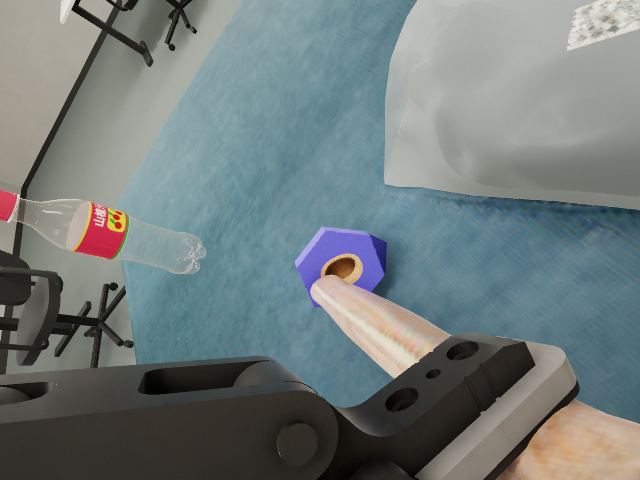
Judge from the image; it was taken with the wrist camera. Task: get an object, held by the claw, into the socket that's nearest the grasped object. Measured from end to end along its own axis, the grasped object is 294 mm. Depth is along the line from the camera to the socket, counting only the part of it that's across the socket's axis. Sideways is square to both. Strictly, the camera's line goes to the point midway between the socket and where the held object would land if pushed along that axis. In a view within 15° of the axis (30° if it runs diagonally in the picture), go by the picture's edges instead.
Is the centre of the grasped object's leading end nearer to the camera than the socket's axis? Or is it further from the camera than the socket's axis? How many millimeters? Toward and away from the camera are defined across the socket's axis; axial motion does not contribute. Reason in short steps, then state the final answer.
Leading end at (326, 288), socket at (341, 271)
Gap along the axis ≈ 4.1 mm
Pushed straight in, it lands at (325, 287)
Its miss has a component of 4.6 px further from the camera
Scale that way ≈ 1.12 px/mm
Offset = 4.6 / 1.12 = 4.1 mm
So: Further, 4.1 mm
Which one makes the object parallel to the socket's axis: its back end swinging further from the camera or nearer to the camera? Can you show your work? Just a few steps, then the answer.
If it were straight, the object would be seen about 24° from end-on
It's seen about 12° from end-on
Its back end leans 24 - 12 = 12° nearer to the camera, so its leading end points further from the camera
So: Further
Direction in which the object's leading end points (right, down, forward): [-0.16, 0.00, 0.99]
